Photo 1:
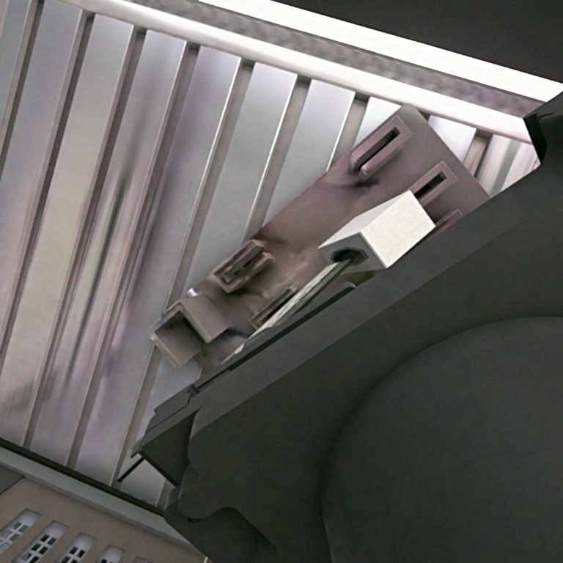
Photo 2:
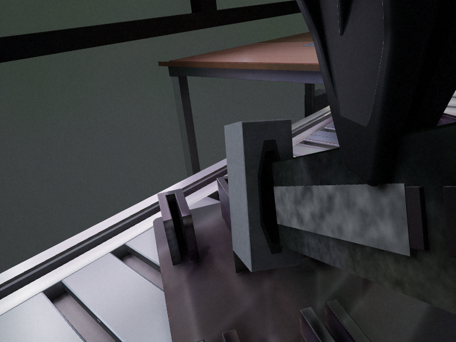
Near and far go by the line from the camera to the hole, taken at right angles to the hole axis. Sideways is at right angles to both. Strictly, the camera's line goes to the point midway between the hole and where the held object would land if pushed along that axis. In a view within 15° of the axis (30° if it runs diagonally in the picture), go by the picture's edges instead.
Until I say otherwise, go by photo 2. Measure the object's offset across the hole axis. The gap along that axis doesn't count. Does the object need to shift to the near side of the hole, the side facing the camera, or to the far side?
near

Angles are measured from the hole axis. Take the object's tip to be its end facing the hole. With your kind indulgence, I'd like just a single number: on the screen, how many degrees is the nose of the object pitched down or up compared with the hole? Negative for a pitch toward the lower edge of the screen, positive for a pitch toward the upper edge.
-7°

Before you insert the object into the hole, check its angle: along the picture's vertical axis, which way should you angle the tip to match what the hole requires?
Up

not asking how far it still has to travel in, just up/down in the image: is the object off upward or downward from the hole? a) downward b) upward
a

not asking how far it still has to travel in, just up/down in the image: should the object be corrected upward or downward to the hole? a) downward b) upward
b

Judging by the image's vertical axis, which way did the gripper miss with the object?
Down
